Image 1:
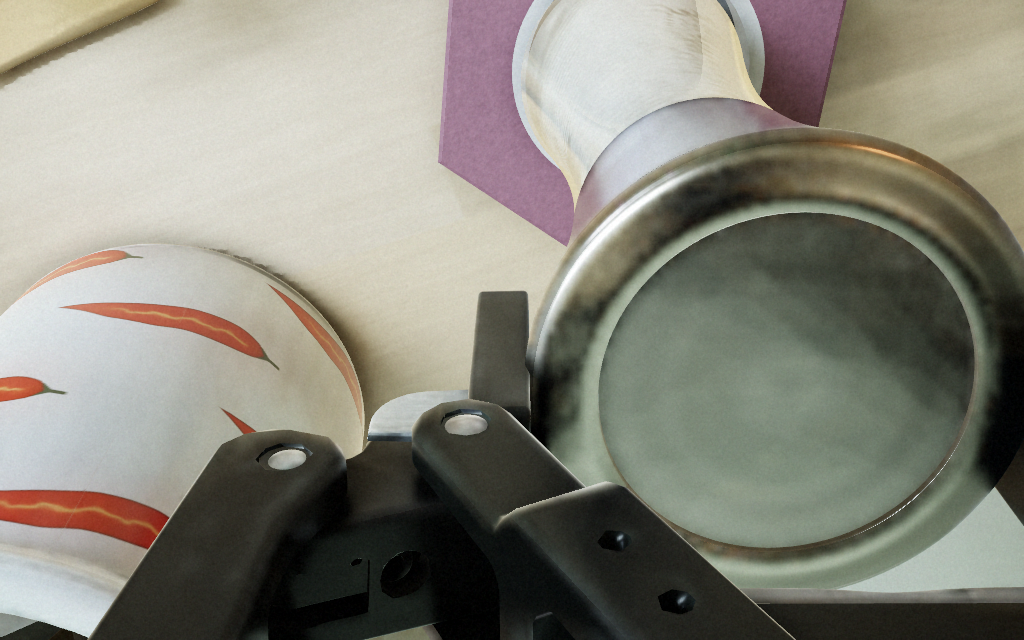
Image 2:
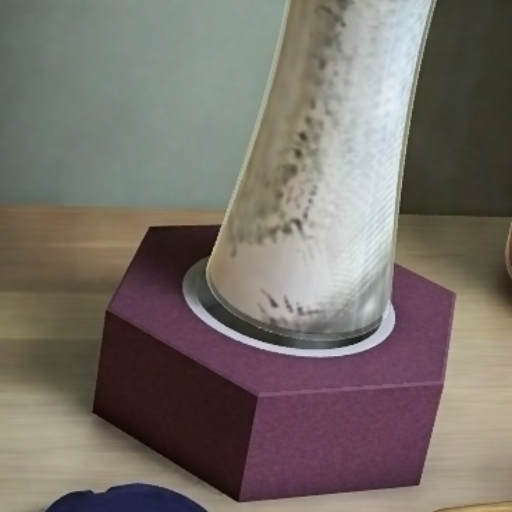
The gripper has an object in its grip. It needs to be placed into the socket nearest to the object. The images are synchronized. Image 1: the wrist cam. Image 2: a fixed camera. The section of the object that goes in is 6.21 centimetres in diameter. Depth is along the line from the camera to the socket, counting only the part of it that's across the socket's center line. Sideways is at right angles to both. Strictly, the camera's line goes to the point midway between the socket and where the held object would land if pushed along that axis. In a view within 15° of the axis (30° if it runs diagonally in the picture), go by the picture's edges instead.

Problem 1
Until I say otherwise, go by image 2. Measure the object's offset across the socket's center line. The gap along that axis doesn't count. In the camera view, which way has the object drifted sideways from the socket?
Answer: To the right
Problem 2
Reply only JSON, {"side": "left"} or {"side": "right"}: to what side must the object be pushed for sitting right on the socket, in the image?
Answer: {"side": "left"}
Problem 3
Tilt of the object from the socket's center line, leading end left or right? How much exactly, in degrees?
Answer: left, 1.1°
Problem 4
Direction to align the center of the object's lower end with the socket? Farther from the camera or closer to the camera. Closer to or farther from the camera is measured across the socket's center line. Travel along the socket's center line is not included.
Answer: closer
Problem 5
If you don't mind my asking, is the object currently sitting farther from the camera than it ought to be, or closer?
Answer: farther
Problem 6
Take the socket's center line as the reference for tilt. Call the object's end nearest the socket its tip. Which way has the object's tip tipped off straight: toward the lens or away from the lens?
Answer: Away from the lens, by 3.2°.
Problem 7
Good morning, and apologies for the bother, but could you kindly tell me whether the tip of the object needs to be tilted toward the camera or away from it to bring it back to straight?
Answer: Toward
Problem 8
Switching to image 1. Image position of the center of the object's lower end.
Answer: (631, 80)
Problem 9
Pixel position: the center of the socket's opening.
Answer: (638, 72)
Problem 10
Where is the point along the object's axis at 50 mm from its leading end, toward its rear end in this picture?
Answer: (653, 123)
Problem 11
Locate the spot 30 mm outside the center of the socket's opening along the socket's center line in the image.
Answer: (652, 102)
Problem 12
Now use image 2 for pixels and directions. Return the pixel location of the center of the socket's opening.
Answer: (289, 299)
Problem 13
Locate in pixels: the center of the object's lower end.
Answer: (298, 288)
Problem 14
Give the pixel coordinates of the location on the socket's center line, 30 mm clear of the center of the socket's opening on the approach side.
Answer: (304, 218)
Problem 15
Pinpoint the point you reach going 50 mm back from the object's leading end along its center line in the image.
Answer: (327, 155)
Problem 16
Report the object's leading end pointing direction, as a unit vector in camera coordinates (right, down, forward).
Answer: [-0.19, 0.83, 0.52]
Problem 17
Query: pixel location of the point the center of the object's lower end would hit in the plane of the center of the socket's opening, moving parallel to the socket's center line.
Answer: (296, 299)
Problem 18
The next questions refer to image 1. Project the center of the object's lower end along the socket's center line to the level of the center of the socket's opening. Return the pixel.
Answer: (630, 76)
